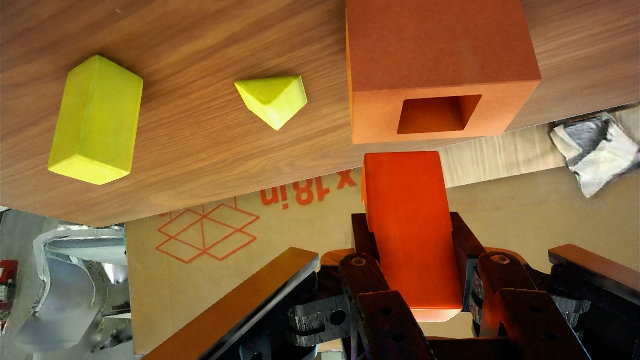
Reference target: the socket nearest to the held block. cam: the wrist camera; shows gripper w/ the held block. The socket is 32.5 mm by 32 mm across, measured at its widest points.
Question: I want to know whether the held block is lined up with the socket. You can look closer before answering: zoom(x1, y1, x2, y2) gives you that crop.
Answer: zoom(260, 40, 570, 350)
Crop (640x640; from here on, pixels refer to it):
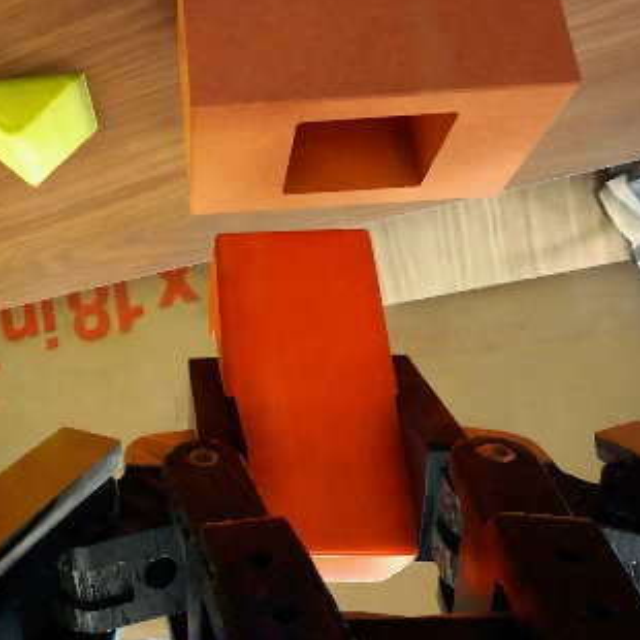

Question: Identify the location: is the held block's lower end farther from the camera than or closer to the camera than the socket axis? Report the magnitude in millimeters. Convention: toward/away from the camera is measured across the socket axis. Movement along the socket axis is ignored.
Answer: Closer, 9.1 mm

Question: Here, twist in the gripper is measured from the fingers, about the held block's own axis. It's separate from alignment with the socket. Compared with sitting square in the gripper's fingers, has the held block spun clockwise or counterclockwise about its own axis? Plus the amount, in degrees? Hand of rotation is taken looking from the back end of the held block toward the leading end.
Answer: 0 degrees

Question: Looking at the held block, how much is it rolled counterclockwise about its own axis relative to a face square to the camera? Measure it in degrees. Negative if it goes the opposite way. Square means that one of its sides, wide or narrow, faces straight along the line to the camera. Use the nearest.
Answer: -10

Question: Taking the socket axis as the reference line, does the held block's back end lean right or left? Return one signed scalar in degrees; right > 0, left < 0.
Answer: 1

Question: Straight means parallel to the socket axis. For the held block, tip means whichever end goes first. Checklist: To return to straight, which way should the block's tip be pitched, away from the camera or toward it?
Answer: The tip should be pitched 6° toward the camera.

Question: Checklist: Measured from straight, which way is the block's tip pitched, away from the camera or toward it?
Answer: The tip is pitched 6° away from the camera.
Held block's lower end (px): (282, 263)
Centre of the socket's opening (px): (363, 156)
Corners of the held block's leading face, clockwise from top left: (214, 229), (370, 224), (341, 293), (206, 297)
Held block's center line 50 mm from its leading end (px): (309, 511)
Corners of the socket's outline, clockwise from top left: (297, 122), (460, 111), (420, 186), (281, 195)
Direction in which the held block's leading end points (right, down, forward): [-0.01, -0.89, 0.46]
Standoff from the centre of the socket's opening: 26.2 mm
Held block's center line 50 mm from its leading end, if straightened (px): (309, 516)
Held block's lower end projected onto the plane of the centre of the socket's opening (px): (270, 151)
